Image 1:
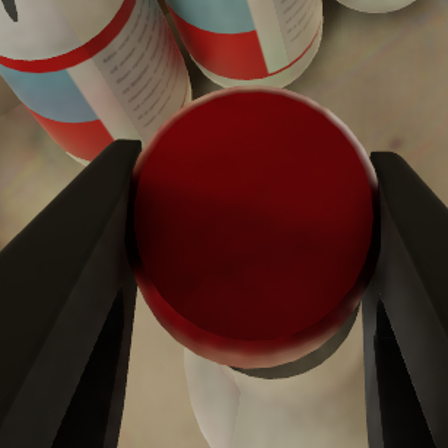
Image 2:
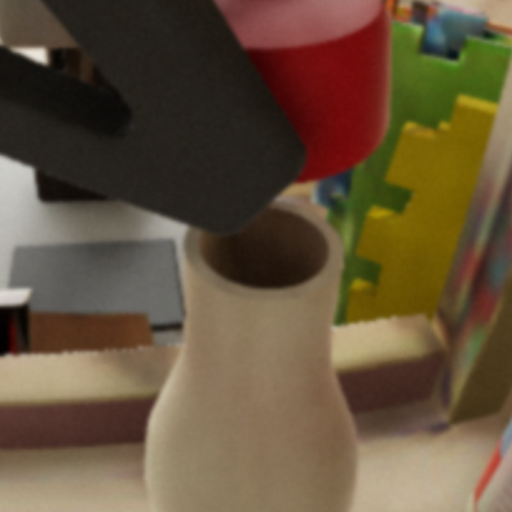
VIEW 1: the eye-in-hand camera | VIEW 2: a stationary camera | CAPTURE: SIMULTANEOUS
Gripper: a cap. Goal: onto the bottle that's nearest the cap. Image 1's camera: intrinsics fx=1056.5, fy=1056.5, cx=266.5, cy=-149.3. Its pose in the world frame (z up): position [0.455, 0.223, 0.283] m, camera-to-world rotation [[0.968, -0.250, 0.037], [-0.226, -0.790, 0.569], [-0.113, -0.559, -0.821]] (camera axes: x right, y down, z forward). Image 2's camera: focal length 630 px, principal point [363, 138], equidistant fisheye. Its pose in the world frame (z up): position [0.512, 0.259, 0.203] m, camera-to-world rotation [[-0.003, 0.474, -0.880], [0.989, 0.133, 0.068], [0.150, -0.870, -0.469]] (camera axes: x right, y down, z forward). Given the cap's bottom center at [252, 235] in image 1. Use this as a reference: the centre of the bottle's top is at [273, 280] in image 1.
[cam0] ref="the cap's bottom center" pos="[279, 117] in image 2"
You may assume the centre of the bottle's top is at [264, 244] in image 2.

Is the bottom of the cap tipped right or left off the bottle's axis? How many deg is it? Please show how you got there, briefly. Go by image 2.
Bottom at [279, 117]
10 mm back along its center line: [276, 39]
If it were straight, that would be at [288, 36]
The difference has a component of 11.9 px left
At about 9.25 px/mm, that's 11.9 / 9.25 = 1.3 mm
Its back end leans asin(1.3 / 10) = 7° that way, so its bottom points right
Answer: right, 7°

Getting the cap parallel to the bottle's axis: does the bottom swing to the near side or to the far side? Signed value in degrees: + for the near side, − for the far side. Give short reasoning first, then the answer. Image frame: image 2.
If it were straight, the cap would be seen about 63° from end-on
It's seen about 57° from end-on
Its back end leans 63 - 57 = 6° to the near side, so its bottom points to the far side
Answer: 6
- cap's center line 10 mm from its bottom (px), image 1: [253, 218]
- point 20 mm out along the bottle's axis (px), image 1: [252, 237]
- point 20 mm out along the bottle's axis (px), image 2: [276, 107]
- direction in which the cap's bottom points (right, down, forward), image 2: [-0.03, 0.82, 0.57]
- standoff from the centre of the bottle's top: 18.8 mm
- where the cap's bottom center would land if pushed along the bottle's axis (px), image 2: [268, 245]
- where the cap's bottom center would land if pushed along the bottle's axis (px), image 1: [272, 276]
